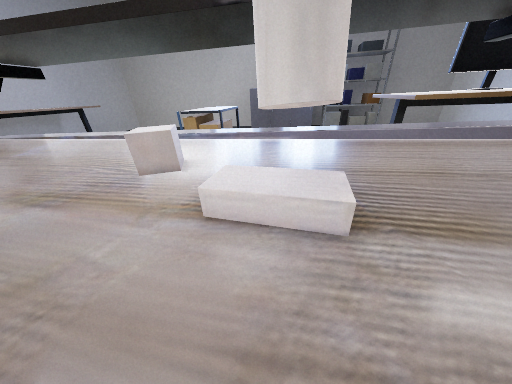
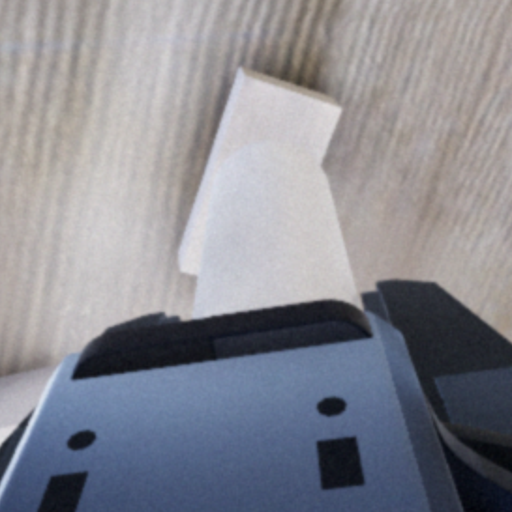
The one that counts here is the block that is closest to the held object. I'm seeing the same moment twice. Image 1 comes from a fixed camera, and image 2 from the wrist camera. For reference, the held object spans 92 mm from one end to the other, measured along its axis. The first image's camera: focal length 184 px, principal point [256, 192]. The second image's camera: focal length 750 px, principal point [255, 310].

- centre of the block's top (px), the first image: [274, 178]
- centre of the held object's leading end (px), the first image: [298, 105]
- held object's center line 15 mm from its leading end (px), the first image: [299, 57]
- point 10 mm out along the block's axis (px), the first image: [275, 156]
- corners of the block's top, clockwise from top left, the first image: [196, 187], [225, 164], [344, 170], [357, 202]
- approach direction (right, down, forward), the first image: [0.04, 0.88, 0.46]
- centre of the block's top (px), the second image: [257, 193]
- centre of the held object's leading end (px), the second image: [270, 198]
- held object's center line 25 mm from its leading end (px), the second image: [272, 238]
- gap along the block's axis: 29 mm
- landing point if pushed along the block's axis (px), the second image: [256, 164]
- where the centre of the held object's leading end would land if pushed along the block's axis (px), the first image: [294, 177]
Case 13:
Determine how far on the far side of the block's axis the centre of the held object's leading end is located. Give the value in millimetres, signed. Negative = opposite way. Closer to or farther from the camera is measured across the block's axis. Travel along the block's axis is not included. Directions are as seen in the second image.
-8
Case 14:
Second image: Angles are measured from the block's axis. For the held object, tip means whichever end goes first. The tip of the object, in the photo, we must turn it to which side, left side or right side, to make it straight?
left
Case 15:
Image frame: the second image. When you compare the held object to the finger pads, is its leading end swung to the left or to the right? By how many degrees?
0°
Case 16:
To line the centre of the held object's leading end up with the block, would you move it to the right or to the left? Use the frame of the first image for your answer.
left
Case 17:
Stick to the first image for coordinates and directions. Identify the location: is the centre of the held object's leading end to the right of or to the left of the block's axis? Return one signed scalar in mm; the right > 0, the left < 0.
8
